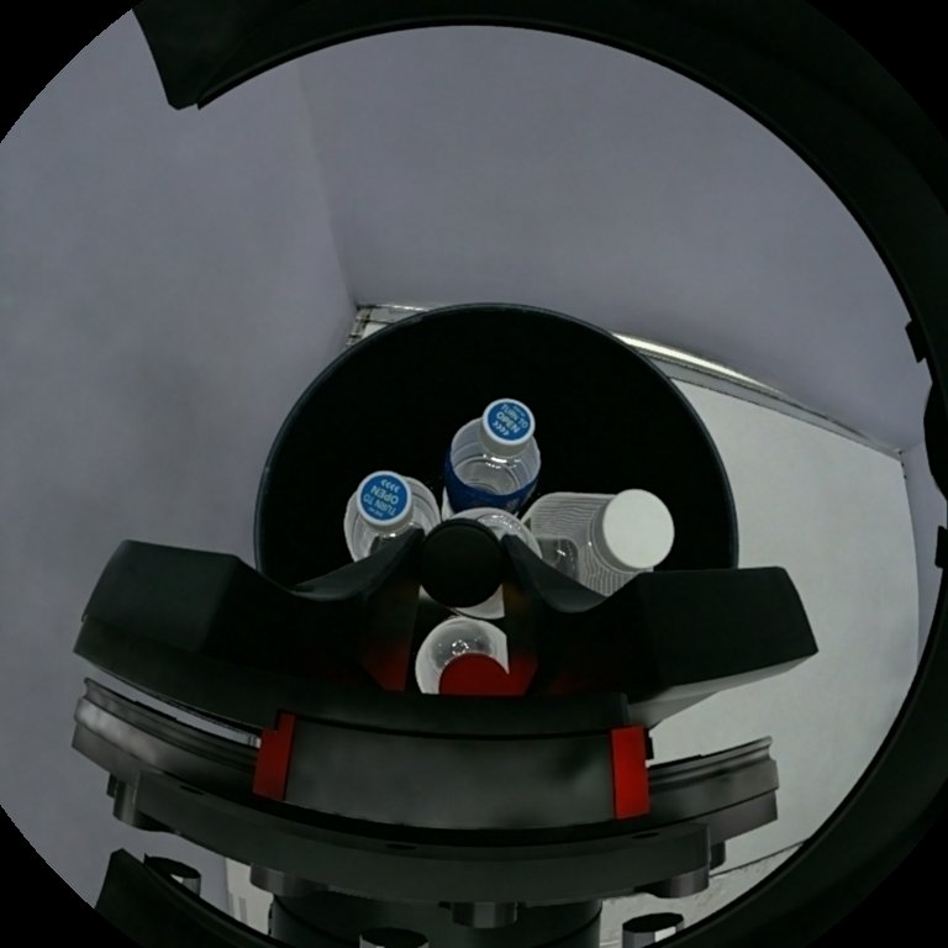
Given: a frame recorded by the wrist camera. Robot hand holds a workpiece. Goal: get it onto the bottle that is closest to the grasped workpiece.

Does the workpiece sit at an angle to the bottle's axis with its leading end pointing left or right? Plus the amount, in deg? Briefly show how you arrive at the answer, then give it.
Leading end at (461, 559)
10 mm back along its center line: (460, 566)
If it were straight, that would be at (462, 554)
The difference has a component of 1.8 px left
At about 3.03 px/mm, that's 1.8 / 3.03 = 0.6 mm
Its rear end leans asin(0.6 / 10) = 3° that way, so its leading end points right
So: 3° right
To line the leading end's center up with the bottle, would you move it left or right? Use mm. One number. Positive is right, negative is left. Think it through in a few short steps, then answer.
Leading end at (461, 559), bottle at (497, 542)
Gap along the axis ≈ 20.9 mm
Pushed straight on, it lands at (459, 566)
Its miss has a component of 37.5 px left
Scale that way ≈ 2.44 px/mm
Offset = 37.5 / 2.44 = 15.4 mm
So: 15.4
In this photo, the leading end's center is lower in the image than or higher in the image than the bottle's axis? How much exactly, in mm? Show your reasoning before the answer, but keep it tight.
Leading end at (461, 559), bottle at (497, 542)
Gap along the axis ≈ 20.9 mm
Pushed straight on, it lands at (459, 566)
Its miss has a component of 24.2 px down in the image
Scale that way ≈ 2.4 px/mm
Offset = 24.2 / 2.4 = 10.1 mm
So: 10.1 mm lower
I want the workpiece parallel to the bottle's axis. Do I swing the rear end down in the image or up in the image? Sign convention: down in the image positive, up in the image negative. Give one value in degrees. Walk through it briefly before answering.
Leading end at (461, 559)
10 mm back along its center line: (460, 566)
If it were straight, that would be at (462, 554)
The difference has a component of 11.4 px down in the image
At about 2.98 px/mm, that's 11.4 / 2.98 = 3.8 mm
Its rear end leans asin(3.8 / 10) = 22° that way, so its leading end points up in the image
So: -22
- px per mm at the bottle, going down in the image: 2.4
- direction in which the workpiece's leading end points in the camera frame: [0.00, -0.04, 1.00]
